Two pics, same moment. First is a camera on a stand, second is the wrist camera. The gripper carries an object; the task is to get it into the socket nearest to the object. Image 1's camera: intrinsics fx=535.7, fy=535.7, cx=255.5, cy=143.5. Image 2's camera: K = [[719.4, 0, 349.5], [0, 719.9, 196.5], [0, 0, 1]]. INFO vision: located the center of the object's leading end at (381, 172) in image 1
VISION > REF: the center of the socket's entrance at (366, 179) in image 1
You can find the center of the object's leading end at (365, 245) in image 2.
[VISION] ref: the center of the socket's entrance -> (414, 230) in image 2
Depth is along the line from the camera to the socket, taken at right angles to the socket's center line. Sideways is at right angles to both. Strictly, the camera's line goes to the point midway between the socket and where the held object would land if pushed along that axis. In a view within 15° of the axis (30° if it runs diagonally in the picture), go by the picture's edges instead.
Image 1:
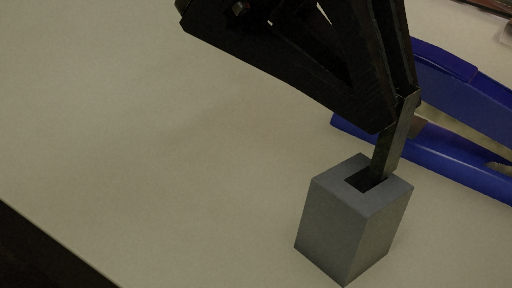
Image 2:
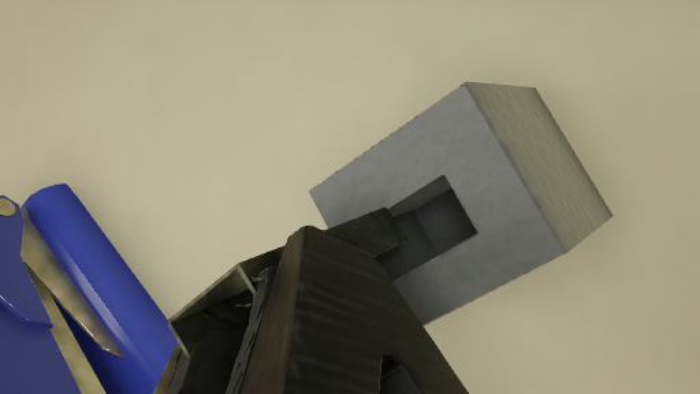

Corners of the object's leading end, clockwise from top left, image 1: (367, 174), (383, 162), (396, 169), (380, 182)
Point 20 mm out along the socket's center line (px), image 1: (381, 133)
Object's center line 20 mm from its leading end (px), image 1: (395, 125)
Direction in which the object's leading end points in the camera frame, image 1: [-0.12, 0.84, 0.54]
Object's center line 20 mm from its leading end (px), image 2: (289, 281)
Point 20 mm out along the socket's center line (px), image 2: (343, 257)
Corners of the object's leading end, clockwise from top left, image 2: (325, 251), (385, 206), (408, 239), (346, 283)
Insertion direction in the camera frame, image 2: [0.48, -0.11, 0.87]
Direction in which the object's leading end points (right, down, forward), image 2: [0.47, -0.15, 0.87]
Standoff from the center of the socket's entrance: 0.0012 m
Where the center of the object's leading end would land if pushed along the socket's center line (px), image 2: (369, 244)
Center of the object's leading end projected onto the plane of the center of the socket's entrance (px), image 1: (381, 174)
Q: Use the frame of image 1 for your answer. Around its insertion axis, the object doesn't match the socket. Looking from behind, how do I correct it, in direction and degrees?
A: Clockwise by 4°
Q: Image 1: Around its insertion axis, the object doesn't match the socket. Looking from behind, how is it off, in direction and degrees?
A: Counter-clockwise by 4°
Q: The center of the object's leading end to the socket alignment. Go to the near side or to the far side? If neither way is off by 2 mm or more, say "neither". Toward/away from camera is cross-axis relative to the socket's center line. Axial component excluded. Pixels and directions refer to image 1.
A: Near side
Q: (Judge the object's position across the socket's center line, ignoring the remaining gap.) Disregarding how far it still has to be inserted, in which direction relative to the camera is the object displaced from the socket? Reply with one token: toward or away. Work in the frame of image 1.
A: away
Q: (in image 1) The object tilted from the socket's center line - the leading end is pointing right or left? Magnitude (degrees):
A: 2° right
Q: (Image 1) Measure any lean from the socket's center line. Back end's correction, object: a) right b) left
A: a
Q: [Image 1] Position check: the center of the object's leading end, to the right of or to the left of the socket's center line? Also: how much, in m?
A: 0.0045 m right
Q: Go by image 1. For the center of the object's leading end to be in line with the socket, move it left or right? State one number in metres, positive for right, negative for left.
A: -0.0045
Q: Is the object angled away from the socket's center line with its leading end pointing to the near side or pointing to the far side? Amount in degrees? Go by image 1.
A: 1° to the near side
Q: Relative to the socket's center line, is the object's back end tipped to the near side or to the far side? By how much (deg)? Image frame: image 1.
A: 1° to the far side
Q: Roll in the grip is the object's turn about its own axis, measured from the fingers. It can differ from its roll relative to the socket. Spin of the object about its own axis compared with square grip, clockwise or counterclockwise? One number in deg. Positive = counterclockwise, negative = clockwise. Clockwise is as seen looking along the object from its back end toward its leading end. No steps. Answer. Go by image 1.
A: 1
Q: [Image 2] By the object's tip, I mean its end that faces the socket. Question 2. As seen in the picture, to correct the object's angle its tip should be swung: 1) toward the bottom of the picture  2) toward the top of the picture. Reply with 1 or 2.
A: 1
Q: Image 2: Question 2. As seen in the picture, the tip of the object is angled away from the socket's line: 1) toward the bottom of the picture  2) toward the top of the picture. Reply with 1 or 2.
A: 2
